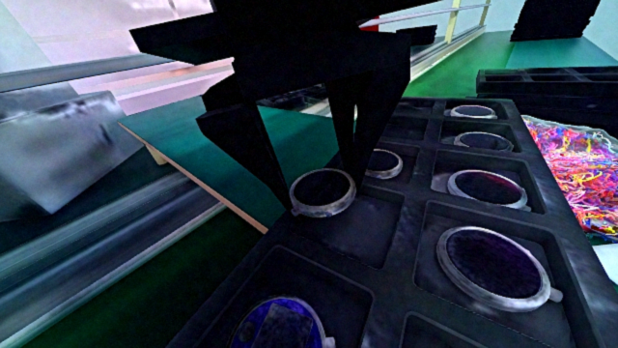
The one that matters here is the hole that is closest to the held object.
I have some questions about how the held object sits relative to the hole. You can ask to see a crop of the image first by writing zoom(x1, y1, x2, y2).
zoom(160, 78, 430, 348)
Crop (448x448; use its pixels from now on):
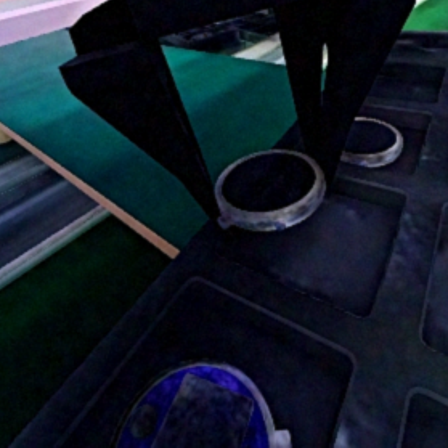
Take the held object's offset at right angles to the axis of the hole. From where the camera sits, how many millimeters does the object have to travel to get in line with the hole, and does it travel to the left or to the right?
18.0 mm, to the right
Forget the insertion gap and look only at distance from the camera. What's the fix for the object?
Move it toward the camera.
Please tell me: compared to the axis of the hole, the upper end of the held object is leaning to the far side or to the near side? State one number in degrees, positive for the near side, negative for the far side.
-1
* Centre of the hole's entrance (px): (315, 220)
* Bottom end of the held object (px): (270, 193)
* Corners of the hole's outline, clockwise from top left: (283, 161), (409, 191), (370, 322), (210, 251)
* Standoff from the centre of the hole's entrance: 11.0 mm
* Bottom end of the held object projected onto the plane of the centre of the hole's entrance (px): (272, 212)
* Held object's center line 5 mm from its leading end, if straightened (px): (269, 184)
